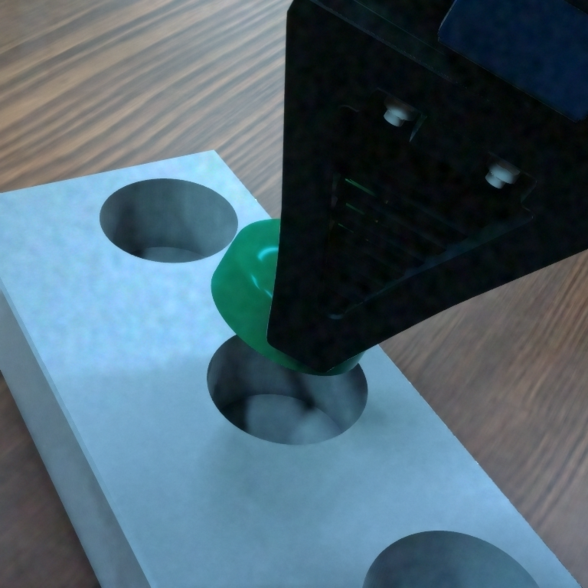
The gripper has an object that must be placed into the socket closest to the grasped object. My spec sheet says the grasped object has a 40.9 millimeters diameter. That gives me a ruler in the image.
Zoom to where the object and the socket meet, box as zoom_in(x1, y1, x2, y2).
zoom_in(70, 240, 390, 560)
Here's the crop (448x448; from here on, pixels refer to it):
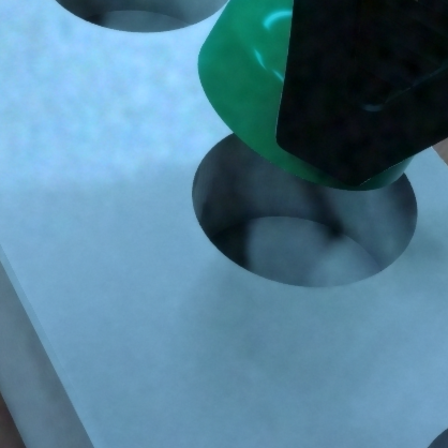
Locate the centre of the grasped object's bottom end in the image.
(305, 104)
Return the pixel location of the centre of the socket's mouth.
(305, 198)
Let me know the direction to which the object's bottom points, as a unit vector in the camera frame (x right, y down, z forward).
[-0.46, 0.72, 0.52]
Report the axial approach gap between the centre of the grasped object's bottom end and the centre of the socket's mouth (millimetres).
23.0
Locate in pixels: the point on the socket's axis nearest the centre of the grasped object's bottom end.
(322, 107)
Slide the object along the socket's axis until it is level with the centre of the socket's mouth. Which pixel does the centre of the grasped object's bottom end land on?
(289, 195)
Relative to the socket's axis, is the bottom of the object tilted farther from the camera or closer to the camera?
Closer
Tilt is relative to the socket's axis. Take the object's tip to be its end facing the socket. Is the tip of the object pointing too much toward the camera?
Yes
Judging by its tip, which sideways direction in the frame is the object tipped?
Left
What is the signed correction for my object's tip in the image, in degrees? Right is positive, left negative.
19°
